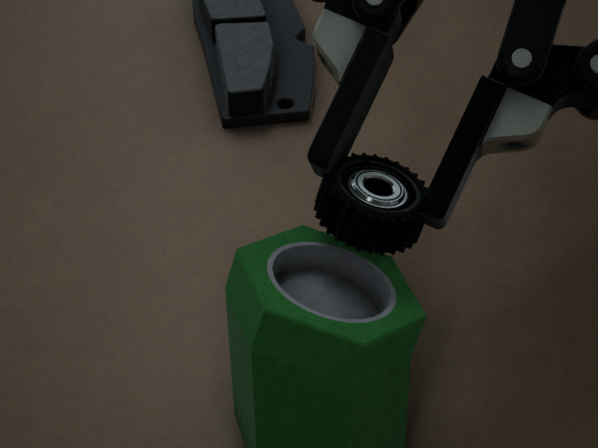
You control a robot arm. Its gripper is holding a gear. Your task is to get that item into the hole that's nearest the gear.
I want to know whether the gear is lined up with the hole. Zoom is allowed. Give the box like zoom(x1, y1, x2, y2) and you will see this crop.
zoom(230, 150, 500, 420)
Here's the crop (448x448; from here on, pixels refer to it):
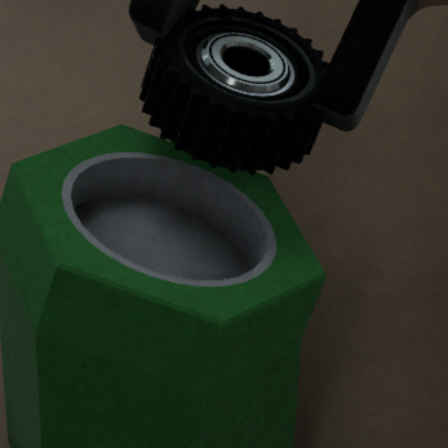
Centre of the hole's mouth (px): (169, 216)
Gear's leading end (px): (226, 118)
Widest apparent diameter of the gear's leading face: 182 px
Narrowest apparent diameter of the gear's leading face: 106 px
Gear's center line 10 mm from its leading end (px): (243, 69)
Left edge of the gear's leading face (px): (140, 88)
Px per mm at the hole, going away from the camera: 3.5
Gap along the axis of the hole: 9.7 mm
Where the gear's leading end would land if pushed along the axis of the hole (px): (208, 169)
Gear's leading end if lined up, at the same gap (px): (187, 164)
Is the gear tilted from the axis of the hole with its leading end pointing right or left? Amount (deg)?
0.2° right
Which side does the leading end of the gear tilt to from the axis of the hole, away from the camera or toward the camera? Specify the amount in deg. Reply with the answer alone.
6.7° away
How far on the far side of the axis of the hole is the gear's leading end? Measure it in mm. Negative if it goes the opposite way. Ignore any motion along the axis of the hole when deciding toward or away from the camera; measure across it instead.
17.4
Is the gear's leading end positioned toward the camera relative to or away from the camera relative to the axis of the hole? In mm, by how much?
17.4 mm away
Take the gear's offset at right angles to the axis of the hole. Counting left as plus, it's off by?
-3.2 mm
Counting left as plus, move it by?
3.2 mm
